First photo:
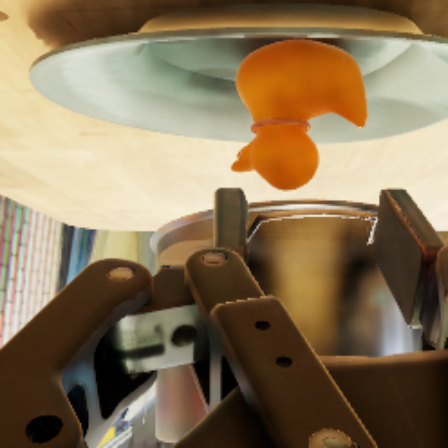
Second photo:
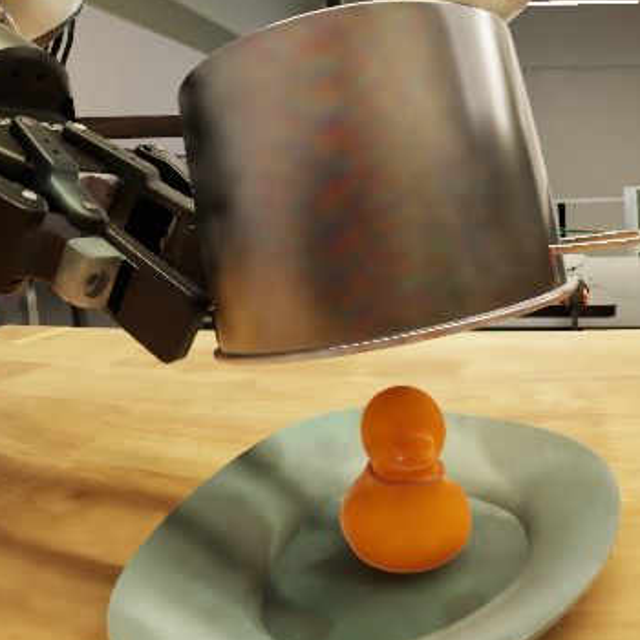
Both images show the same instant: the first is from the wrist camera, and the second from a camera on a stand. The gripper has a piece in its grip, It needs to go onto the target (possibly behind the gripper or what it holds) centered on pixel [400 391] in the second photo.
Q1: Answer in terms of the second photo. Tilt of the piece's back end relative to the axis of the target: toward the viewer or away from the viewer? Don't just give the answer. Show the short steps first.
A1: If it were straight, the piece would be seen about 80° from end-on
It's seen about 84° from end-on
Its back end leans 84 - 80 = 4° away from the viewer, so its leading end points toward the viewer
So: Away
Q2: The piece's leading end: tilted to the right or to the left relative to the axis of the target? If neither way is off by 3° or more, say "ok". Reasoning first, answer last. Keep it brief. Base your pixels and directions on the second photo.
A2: Leading end at (395, 319)
50 mm back along its center line: (357, 134)
If it were straight, that would be at (386, 128)
The difference has a component of 29.8 px to the left
At about 3.82 px/mm, that's 29.8 / 3.82 = 7.8 mm
Its back end leans asin(7.8 / 50) = 9° that way, so its leading end points to the right
So: Right
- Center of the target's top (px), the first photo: (287, 186)
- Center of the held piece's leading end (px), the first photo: (286, 242)
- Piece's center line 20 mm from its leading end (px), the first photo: (288, 297)
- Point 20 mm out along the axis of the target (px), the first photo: (287, 242)
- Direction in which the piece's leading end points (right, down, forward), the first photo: [-0.01, -0.92, 0.38]
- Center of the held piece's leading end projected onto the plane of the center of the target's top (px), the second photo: (398, 391)
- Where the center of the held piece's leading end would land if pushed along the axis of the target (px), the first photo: (286, 186)
